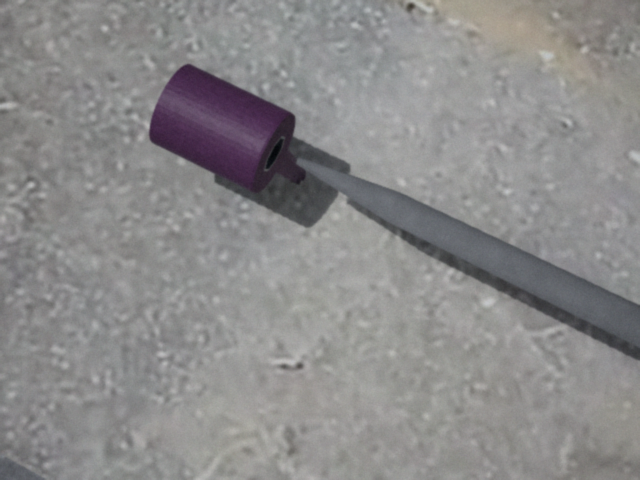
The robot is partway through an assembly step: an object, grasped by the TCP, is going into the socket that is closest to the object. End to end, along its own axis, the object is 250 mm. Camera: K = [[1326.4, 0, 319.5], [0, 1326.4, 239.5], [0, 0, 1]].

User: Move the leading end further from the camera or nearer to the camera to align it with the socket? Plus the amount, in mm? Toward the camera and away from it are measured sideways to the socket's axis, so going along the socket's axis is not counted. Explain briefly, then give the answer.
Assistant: Leading end at x=297, y=160, socket at x=274, y=153
Gap along the axis ≈ 5.2 mm
Pushed straight in, it lands at x=278, y=151
Its miss has a component of 2.4 px further from the camera
Scale that way ≈ 1.02 px/mm
Offset = 2.4 / 1.02 = 2.4 mm
Answer: 2.4 mm nearer
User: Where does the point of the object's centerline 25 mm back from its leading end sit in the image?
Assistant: x=392, y=206
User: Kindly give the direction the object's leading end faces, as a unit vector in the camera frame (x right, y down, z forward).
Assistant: [-0.88, -0.44, 0.18]
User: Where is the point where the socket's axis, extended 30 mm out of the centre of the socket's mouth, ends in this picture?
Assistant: x=388, y=209
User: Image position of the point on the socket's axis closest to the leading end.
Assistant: x=294, y=163
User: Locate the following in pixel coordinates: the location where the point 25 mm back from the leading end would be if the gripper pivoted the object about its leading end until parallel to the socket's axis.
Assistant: x=392, y=206
